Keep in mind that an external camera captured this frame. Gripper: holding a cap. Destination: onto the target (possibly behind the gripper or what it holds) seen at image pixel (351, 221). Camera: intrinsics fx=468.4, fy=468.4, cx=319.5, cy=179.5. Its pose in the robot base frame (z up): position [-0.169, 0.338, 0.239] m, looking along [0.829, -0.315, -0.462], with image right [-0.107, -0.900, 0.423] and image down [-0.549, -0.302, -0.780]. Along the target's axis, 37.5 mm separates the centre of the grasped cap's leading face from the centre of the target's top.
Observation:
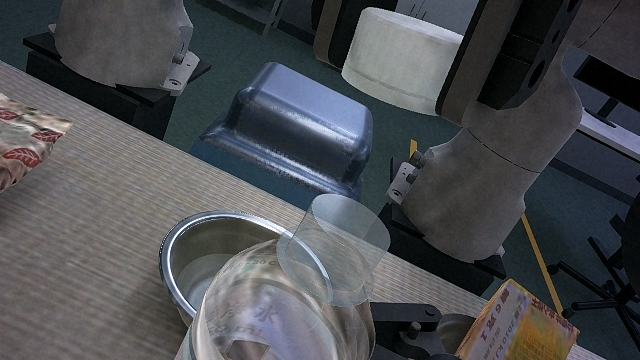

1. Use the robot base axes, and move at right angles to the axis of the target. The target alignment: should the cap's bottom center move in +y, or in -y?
-y
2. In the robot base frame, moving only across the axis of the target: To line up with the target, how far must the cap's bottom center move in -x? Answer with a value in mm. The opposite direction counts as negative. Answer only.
6.2
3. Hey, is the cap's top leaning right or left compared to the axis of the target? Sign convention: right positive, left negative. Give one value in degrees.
-9
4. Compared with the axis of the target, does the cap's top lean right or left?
left
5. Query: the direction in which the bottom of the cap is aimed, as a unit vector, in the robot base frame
[-0.07, -0.14, -0.99]
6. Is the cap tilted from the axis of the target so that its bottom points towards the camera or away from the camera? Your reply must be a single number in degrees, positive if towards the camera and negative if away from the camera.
0
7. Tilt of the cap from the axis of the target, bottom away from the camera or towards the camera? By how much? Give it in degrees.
0 degrees
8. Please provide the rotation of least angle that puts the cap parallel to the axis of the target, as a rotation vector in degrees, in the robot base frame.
[8, -4, 0]
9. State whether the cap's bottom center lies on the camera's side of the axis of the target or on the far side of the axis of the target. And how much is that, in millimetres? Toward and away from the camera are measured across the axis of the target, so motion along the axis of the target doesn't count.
3.6 mm to the far side
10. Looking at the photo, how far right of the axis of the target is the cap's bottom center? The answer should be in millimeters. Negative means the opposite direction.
-6.8
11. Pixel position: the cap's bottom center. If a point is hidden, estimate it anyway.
[399, 91]
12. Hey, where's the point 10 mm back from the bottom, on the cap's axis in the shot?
[414, 52]
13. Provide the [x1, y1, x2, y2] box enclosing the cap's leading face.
[341, 68, 457, 117]
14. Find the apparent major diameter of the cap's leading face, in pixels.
122
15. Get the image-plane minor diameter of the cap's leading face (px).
28
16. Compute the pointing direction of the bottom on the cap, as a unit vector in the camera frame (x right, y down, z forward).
[-0.28, 0.85, 0.44]
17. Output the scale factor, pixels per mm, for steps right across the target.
3.6
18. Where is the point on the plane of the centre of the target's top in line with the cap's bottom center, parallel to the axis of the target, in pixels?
[334, 203]
